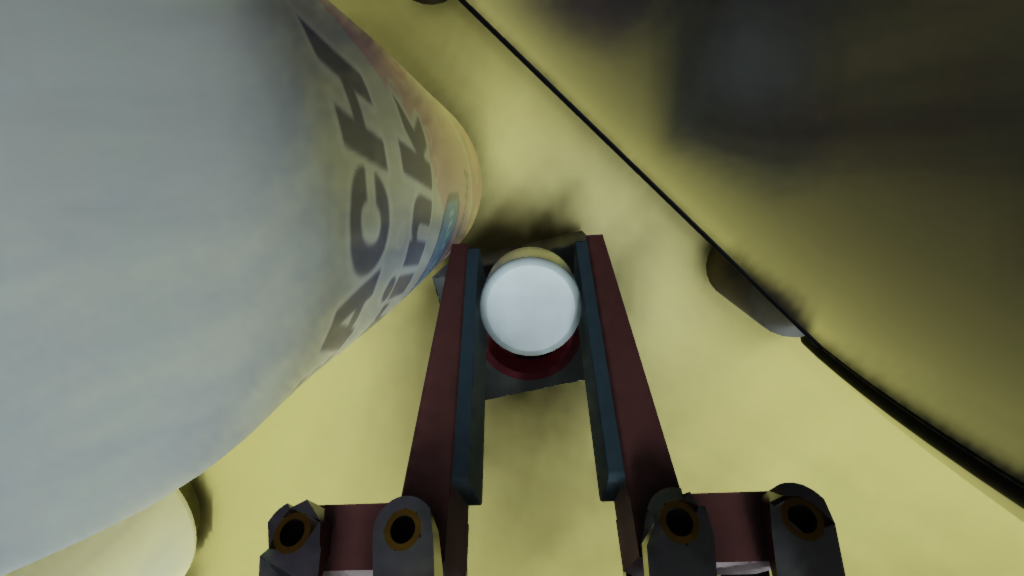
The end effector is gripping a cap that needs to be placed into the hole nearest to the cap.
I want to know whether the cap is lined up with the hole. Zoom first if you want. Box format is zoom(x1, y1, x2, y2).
zoom(350, 90, 700, 440)
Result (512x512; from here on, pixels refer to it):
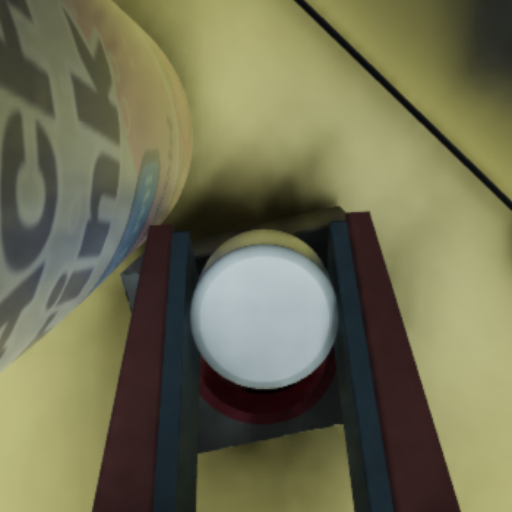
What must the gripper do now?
Shift the cap 18 mm away from the camera. Then push it straight in.
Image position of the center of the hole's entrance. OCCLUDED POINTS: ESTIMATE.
[260, 353]
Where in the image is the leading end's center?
[264, 295]
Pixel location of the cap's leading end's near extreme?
[266, 229]
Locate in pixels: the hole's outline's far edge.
[258, 414]
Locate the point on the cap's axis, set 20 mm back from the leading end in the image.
[264, 320]
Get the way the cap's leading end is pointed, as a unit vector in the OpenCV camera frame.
[0.04, -0.20, 0.98]
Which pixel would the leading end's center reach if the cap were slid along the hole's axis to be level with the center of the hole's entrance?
[264, 276]
